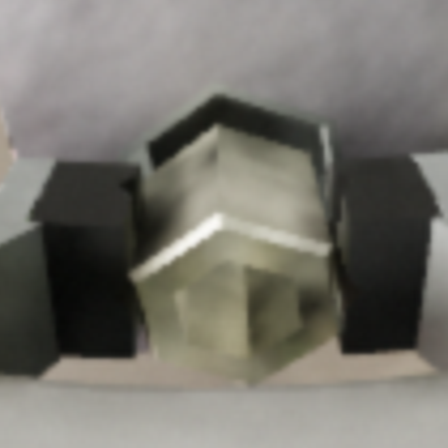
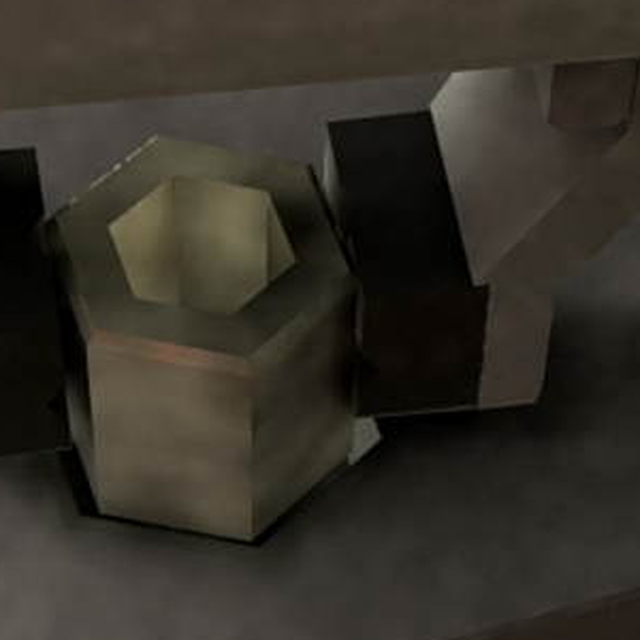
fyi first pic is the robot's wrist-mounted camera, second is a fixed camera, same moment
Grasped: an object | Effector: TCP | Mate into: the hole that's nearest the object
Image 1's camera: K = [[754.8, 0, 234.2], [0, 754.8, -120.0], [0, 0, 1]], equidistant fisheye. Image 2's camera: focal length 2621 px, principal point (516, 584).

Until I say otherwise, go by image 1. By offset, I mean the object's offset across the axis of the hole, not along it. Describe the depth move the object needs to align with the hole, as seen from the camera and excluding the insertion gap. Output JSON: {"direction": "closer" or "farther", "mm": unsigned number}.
{"direction": "closer", "mm": 1.9}
